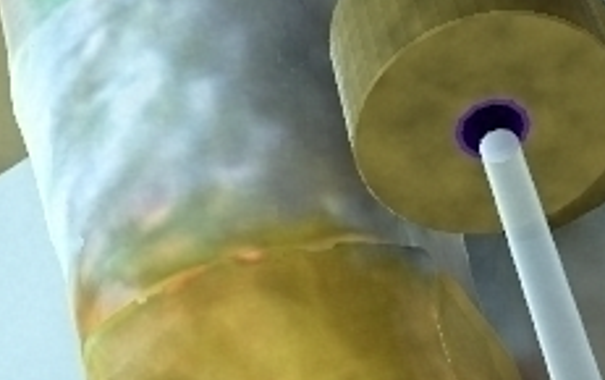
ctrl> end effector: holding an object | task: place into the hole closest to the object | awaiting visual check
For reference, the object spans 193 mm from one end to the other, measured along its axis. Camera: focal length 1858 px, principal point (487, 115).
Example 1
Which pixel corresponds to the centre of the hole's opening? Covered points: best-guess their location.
(492, 129)

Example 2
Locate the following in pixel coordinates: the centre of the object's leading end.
(499, 146)

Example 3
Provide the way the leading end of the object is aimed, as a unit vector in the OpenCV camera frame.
[-0.17, -0.51, 0.84]

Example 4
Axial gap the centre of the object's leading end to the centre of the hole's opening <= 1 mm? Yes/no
No

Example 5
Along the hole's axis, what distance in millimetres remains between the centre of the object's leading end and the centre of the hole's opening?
8.4 mm

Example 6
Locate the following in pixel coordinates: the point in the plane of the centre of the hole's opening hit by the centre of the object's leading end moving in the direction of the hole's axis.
(488, 111)

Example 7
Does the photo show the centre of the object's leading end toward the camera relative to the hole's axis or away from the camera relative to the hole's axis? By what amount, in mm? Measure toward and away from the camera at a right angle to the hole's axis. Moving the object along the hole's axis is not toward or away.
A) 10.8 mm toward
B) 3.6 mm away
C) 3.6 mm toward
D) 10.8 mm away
C

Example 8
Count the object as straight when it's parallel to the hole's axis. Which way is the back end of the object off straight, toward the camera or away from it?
Toward the camera, by 7.1°.

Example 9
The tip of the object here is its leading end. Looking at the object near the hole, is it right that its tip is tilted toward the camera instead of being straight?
No
